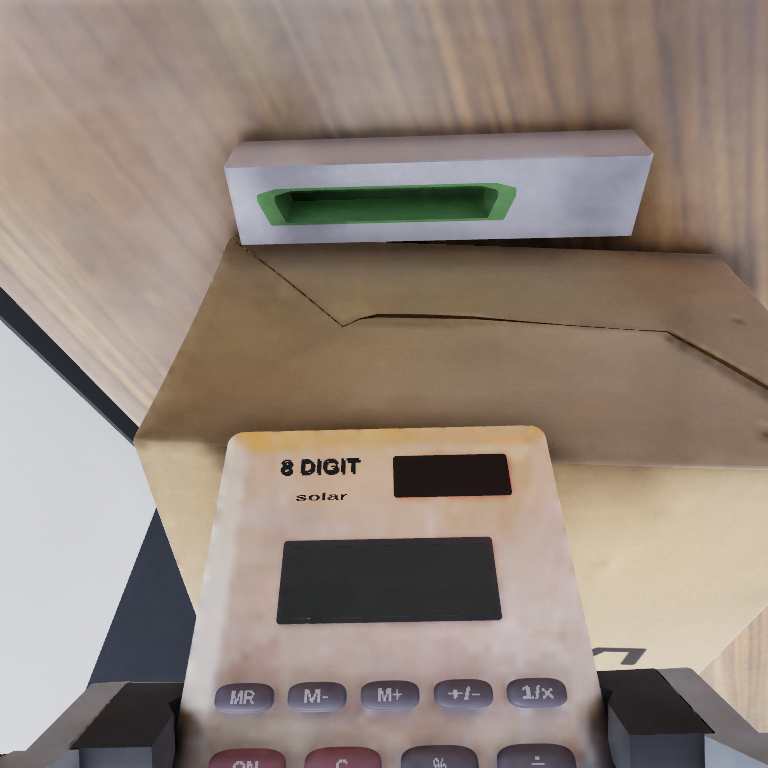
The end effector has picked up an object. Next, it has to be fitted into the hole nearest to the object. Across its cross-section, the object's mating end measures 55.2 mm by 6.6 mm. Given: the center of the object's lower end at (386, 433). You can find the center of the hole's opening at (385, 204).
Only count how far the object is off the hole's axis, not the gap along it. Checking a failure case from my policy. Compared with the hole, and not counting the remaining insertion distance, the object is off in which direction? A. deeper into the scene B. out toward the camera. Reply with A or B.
A

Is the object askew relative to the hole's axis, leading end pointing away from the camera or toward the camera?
toward

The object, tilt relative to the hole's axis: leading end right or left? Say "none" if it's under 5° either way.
none

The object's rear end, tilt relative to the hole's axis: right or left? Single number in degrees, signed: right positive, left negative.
3

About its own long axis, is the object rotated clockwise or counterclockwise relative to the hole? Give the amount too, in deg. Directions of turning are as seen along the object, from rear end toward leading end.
clockwise, 1°

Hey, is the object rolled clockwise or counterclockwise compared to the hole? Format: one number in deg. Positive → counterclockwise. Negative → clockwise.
-1

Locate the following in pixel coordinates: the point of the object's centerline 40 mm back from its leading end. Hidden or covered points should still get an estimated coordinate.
(390, 683)

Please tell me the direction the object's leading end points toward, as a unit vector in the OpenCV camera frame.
[-0.01, -0.79, 0.61]

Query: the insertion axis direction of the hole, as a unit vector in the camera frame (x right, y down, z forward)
[0.03, -0.67, 0.74]

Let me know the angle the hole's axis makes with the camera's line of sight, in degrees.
25°

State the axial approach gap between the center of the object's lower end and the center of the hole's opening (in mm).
70.9 mm

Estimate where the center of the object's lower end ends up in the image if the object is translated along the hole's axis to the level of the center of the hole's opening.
(392, 240)

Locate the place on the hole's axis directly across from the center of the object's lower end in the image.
(375, 391)
